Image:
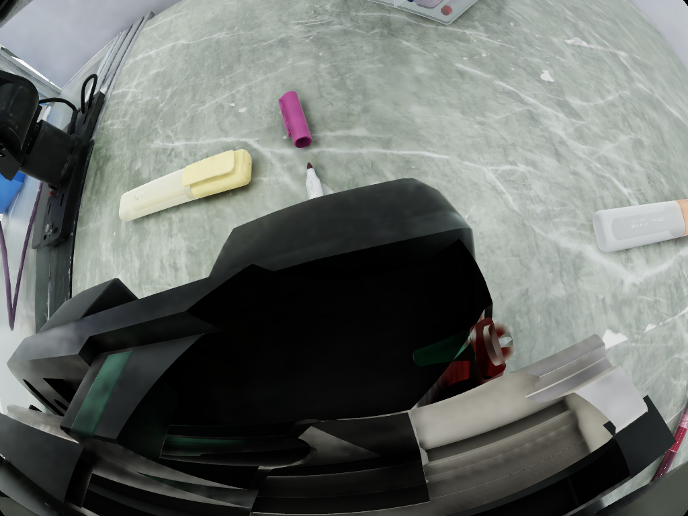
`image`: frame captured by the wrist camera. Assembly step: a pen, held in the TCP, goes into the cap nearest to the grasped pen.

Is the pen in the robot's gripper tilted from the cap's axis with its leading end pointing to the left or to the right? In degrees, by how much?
Right, 4 degrees

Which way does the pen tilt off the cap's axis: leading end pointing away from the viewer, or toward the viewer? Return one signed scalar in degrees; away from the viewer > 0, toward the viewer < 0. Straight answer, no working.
3

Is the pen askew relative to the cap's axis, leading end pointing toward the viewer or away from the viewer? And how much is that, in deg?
Away, 3 degrees

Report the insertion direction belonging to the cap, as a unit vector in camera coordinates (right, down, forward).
[-0.30, -0.93, 0.23]

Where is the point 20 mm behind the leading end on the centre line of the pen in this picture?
[314, 191]

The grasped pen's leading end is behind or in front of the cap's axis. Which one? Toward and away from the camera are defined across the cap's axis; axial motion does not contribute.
Behind

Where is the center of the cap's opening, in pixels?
[303, 142]

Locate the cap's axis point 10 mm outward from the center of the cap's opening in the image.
[307, 155]

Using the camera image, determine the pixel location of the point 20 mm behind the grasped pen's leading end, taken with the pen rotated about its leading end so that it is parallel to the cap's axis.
[317, 191]

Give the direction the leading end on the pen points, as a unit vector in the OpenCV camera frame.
[-0.22, -0.93, 0.28]

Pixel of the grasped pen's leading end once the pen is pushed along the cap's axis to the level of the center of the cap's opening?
[303, 145]

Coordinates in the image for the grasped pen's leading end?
[308, 162]

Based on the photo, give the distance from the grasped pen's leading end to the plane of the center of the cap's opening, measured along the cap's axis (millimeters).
13.0 mm
